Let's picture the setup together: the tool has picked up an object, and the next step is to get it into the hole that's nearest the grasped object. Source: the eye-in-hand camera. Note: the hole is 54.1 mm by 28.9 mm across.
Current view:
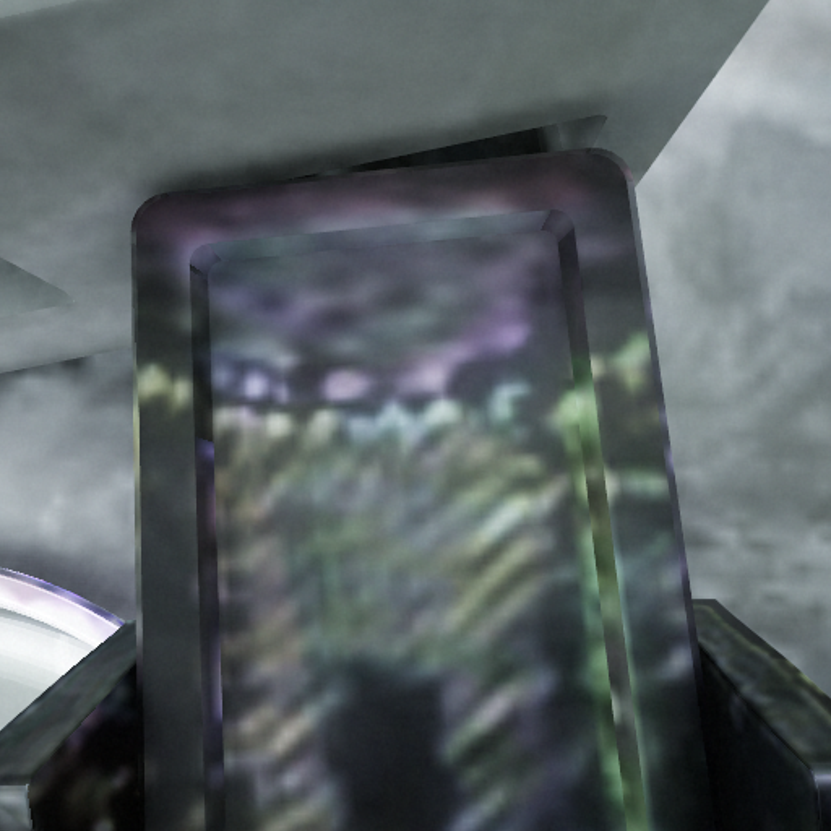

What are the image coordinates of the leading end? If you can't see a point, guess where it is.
(380,217)
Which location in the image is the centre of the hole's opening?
(377,207)
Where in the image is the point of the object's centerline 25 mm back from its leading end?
(396,421)
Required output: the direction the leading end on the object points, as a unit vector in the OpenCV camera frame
[-0.06, -0.98, 0.18]
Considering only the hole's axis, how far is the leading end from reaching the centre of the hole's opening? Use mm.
4 mm
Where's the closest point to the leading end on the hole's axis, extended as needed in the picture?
(382,236)
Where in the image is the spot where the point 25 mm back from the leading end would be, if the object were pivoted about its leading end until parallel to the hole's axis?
(419,419)
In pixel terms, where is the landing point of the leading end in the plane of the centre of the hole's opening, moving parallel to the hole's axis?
(374,185)
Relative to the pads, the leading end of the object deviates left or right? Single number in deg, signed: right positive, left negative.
-1
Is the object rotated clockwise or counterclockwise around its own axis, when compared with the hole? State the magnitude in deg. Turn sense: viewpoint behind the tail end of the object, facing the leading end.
0 degrees
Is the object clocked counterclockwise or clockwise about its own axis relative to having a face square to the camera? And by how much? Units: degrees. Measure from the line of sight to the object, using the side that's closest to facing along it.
2 degrees counterclockwise
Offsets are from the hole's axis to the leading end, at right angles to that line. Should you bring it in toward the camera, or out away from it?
Out away from it
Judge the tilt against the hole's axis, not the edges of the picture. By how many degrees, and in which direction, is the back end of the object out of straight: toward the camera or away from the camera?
3°, toward the camera
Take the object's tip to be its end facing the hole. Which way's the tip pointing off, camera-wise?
Away from the camera.
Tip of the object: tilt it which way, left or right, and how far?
6° to the left
